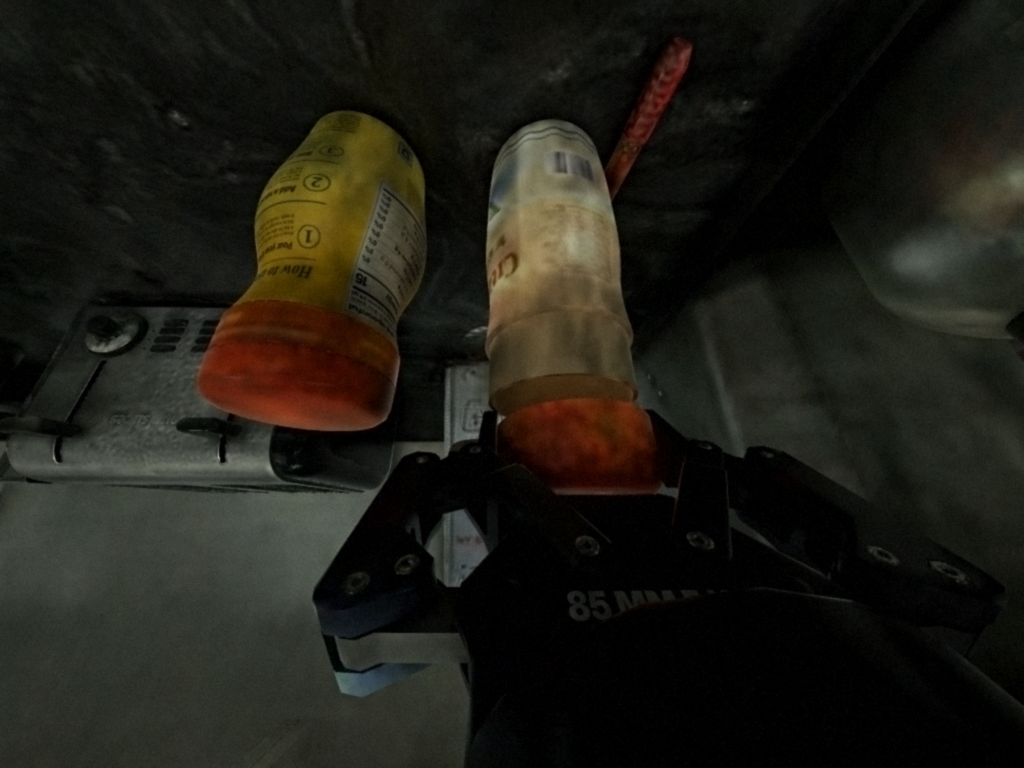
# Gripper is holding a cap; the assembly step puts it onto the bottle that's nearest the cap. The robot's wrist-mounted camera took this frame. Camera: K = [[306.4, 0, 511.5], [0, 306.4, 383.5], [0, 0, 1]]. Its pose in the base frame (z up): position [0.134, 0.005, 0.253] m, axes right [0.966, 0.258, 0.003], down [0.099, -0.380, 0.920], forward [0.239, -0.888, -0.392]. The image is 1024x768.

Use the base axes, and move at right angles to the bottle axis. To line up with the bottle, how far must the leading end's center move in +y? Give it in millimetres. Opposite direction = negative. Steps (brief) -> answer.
Move right ≈ -3.6 mm, along [0.90, 0.43, 0.00]
Move away from the camera ≈ -14.0 mm, along [0.43, -0.90, 0.00]
y: -3.6 × 0.43 + -14.0 × -0.9 = 11.1 mm
=> 11.1
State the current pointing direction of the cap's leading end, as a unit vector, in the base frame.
[0.02, -0.10, -1.00]
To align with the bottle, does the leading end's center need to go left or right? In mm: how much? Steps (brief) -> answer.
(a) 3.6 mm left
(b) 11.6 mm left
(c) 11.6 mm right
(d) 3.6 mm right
Leading end at (570, 430), bottle at (560, 403)
Gap along the axis ≈ 9.6 mm
Pushed straight on, it lands at (568, 412)
Its miss has a component of 7.3 px right
Scale that way ≈ 2.03 px/mm
Offset = 7.3 / 2.03 = 3.6 mm
=> a
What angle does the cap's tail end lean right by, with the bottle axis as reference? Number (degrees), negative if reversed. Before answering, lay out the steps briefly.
Leading end at (570, 430)
20 mm back along its center line: (574, 470)
If it were straight, that would be at (573, 470)
The difference has a component of 1.1 px right
At about 2.13 px/mm, that's 1.1 / 2.13 = 0.5 mm
Its tail end leans asin(0.5 / 20) = 1° that way, so its leading end points left
=> 1
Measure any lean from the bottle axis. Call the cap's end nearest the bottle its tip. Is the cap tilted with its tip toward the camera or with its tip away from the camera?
It's tilted 5° with its tip away from the camera.
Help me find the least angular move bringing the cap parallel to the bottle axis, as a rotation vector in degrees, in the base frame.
[6, 1, 0]
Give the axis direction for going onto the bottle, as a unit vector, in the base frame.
[0.00, 0.00, -1.00]
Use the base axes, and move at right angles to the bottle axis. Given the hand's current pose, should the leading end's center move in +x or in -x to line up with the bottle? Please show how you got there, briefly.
Move right ≈ -3.6 mm, along [0.90, 0.43, 0.00]
Move away from the camera ≈ -14.0 mm, along [0.43, -0.90, 0.00]
x: -3.6 × 0.9 + -14.0 × 0.43 = -9.3 mm
=> -x
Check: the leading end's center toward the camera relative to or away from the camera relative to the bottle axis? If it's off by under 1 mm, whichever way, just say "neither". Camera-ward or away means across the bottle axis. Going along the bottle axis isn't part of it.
away
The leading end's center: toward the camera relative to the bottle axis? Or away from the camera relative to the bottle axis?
away
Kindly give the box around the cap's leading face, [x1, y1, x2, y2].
[495, 397, 649, 451]
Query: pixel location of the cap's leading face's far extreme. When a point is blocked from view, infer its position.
(571, 451)
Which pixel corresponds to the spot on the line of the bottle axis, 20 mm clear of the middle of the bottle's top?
(563, 445)
